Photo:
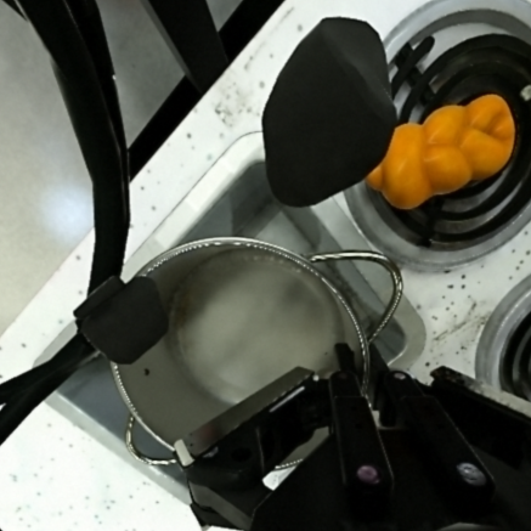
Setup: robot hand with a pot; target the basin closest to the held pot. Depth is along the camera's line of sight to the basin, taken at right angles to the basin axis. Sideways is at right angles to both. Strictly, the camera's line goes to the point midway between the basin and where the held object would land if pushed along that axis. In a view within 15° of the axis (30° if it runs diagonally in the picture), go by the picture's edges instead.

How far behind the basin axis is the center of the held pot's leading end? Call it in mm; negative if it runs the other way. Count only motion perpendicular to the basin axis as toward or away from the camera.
-32

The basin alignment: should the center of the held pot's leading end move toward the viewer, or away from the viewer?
Away

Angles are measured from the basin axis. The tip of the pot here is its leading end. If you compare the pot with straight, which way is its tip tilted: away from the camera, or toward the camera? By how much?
Toward the camera, 4.4 degrees

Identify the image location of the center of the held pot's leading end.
(258, 336)

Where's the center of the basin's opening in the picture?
(229, 363)

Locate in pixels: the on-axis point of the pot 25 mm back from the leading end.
(253, 349)

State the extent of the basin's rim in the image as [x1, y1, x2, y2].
[42, 147, 415, 504]

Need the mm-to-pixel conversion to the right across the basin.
1.4

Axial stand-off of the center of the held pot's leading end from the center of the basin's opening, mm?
7 mm

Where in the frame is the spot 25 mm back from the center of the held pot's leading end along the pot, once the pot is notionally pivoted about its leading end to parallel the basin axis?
(253, 346)

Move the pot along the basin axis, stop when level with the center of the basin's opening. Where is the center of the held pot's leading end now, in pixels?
(259, 333)
